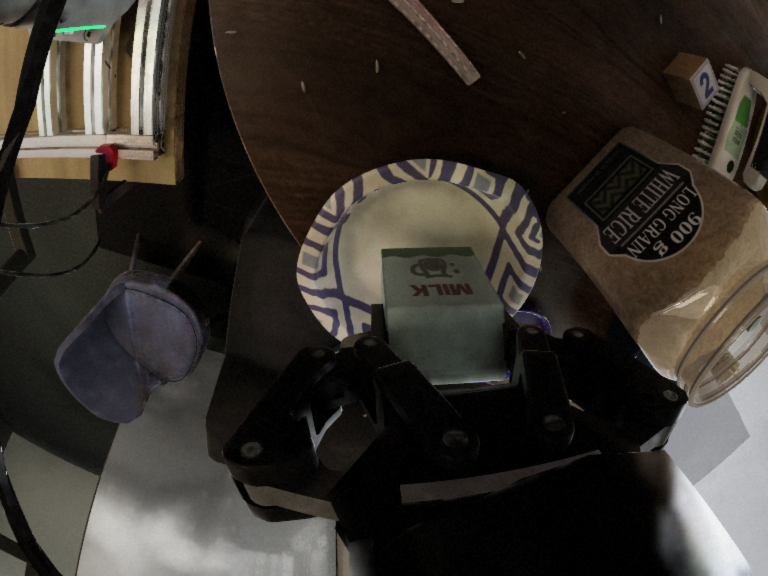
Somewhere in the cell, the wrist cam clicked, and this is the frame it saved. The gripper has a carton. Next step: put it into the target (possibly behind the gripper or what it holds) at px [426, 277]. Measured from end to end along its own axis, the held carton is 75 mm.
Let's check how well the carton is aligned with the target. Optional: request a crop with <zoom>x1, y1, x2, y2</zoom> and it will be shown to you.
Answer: <zoom>180, 70, 610, 500</zoom>
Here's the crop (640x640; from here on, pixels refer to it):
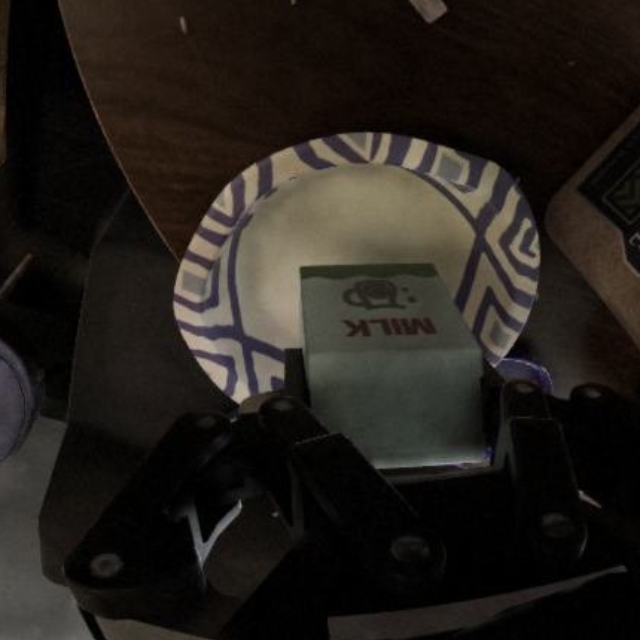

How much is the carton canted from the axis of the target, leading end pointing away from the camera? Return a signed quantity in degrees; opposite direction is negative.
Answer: 4

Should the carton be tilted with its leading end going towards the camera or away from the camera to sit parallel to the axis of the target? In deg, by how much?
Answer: towards, 4°

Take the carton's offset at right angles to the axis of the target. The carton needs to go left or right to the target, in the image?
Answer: Right

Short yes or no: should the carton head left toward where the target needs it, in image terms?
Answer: No

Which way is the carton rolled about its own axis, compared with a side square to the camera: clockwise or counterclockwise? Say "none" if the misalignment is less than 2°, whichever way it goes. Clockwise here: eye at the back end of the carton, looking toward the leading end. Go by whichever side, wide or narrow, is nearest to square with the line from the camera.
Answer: clockwise

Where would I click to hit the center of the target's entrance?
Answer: (366, 308)

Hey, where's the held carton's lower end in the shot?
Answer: (362, 318)

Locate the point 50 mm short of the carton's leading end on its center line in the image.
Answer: (384, 406)

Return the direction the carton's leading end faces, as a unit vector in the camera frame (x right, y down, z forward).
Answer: [-0.05, -0.56, 0.82]

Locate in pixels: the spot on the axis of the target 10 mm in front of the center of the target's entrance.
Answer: (370, 324)

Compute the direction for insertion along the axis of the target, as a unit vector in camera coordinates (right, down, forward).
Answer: [-0.06, -0.62, 0.78]

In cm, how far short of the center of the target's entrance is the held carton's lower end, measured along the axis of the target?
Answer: 0.46 cm

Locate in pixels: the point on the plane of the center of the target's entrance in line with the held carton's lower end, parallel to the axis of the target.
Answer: (360, 311)
